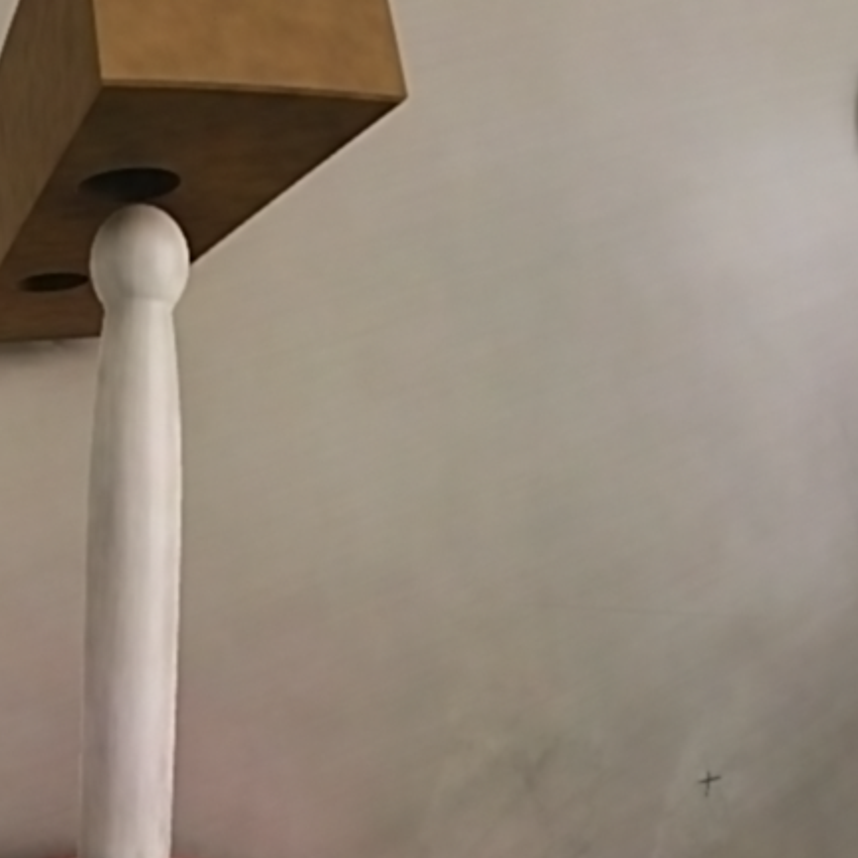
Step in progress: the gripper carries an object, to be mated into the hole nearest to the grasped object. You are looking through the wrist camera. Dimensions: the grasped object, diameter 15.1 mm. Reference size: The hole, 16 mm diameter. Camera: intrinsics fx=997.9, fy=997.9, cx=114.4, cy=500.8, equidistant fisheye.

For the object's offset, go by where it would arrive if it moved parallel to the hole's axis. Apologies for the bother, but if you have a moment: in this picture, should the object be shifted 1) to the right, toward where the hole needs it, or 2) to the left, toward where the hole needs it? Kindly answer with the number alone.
2
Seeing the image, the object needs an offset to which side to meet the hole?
The left
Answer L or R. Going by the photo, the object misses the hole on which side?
R
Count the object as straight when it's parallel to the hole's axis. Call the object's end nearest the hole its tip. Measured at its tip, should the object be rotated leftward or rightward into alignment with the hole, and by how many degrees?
Leftward, 7°
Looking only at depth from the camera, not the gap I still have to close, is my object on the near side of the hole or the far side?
It's on the far side.
